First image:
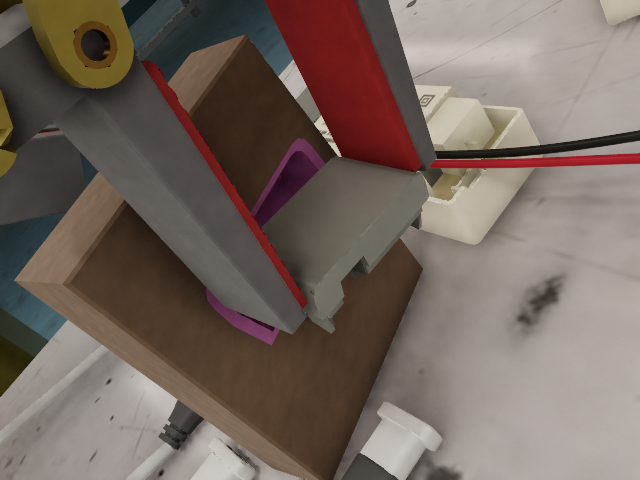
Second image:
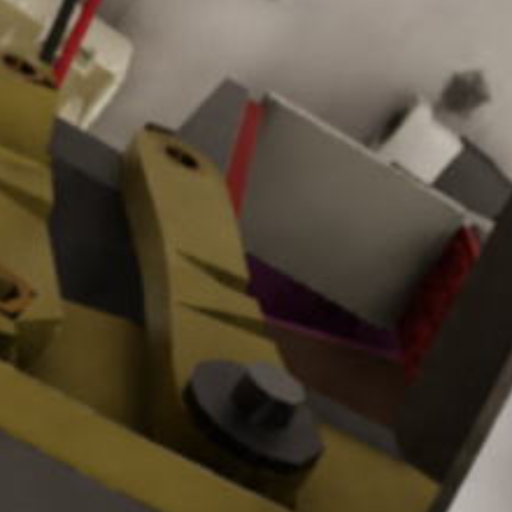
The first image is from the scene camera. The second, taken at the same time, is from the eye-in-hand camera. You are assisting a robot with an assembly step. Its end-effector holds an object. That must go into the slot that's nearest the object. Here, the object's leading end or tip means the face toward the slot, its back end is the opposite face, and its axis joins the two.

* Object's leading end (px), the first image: (298, 228)
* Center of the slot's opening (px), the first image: (283, 239)
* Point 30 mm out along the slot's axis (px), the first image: (380, 238)
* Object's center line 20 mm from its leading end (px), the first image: (363, 249)
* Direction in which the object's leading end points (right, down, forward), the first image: [-0.73, -0.24, 0.64]
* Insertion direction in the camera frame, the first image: [-0.73, 0.01, 0.68]
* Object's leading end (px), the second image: (293, 265)
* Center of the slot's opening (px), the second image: (285, 289)
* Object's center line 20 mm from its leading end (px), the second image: (352, 171)
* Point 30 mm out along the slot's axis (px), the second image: (349, 149)
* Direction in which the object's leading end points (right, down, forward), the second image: [-0.52, 0.83, 0.20]
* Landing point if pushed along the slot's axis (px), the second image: (280, 295)
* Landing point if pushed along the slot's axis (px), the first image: (279, 229)
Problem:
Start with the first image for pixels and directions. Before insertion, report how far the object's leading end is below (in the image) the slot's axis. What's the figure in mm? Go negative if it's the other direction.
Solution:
-2.6
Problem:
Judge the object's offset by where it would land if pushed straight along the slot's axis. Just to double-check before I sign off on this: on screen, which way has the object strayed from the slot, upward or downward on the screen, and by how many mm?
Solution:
Upward, 2.6 mm
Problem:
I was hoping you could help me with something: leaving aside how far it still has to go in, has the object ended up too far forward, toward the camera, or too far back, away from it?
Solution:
forward
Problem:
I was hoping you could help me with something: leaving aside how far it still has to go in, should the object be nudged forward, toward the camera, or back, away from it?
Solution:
back
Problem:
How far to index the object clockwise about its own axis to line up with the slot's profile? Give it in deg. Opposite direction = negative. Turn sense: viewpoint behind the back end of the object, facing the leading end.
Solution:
-9.8
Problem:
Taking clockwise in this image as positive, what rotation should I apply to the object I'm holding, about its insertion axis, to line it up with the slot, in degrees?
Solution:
-9.8°
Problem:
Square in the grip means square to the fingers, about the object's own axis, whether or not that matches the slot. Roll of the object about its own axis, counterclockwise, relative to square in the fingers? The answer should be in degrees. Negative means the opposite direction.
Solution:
-3.1
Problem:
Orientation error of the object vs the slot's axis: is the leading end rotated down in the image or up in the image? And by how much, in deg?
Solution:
Up, 14.5°
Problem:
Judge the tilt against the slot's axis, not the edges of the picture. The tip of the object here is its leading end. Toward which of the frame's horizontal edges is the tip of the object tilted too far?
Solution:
Toward the top edge
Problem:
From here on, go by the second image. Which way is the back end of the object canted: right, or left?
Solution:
It's canted right.
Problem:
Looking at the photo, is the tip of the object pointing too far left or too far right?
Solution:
It's pointing too far left.
